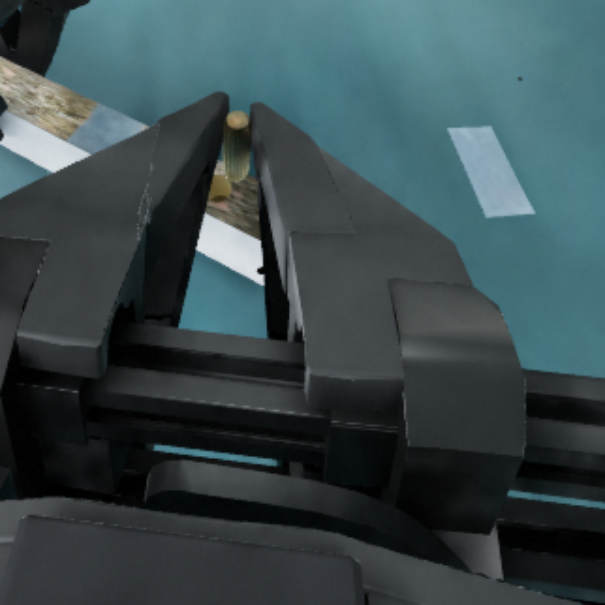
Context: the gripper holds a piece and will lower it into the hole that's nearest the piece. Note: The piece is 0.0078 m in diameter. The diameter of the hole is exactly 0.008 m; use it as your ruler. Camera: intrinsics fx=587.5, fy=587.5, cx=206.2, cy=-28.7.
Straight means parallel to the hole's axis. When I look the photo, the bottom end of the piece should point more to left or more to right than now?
right
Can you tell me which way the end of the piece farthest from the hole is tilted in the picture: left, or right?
Right
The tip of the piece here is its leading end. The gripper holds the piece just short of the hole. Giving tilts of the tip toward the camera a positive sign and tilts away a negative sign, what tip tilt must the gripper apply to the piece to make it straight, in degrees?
-11°
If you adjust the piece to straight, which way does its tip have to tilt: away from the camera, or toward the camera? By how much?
Away from the camera, 11 degrees
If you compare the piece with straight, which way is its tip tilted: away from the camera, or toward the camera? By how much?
Toward the camera, 11 degrees
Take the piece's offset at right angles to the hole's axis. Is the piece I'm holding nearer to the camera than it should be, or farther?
It's farther than it should be.
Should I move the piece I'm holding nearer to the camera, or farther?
I should move it nearer.
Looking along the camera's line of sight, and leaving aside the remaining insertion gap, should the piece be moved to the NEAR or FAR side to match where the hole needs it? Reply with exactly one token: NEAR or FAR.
NEAR
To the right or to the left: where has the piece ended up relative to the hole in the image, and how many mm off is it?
To the right, 6 mm
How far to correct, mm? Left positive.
6 mm
